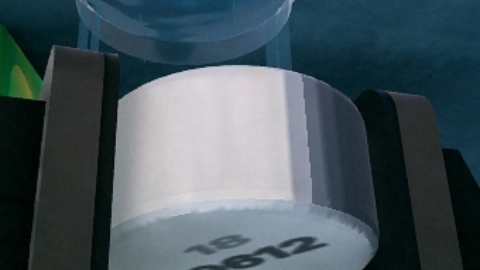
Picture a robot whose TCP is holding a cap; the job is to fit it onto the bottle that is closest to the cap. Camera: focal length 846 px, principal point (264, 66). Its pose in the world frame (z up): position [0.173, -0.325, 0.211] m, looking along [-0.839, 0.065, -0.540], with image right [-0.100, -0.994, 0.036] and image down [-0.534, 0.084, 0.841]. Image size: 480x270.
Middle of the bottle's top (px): (183, 93)
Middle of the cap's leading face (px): (231, 130)
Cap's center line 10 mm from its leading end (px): (234, 211)
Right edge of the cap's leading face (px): (361, 128)
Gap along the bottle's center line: 3 mm
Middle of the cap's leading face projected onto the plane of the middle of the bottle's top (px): (231, 109)
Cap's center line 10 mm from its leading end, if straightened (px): (233, 211)
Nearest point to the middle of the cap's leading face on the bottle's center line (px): (183, 115)

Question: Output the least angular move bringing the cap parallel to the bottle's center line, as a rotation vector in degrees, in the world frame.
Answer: [-1, 0, 0]

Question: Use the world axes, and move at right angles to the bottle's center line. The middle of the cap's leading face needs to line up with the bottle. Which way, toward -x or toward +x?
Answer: +x

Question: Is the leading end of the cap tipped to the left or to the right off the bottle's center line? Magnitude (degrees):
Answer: 0.9 degrees left

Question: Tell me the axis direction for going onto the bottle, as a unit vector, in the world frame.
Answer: [0.00, 0.00, -1.00]

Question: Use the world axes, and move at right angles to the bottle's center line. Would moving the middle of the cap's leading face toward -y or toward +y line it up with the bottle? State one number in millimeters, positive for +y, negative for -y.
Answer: 5

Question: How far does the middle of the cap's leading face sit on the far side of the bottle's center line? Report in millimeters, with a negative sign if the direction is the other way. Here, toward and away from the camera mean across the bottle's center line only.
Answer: 4

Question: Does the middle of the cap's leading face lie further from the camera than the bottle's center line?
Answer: Yes
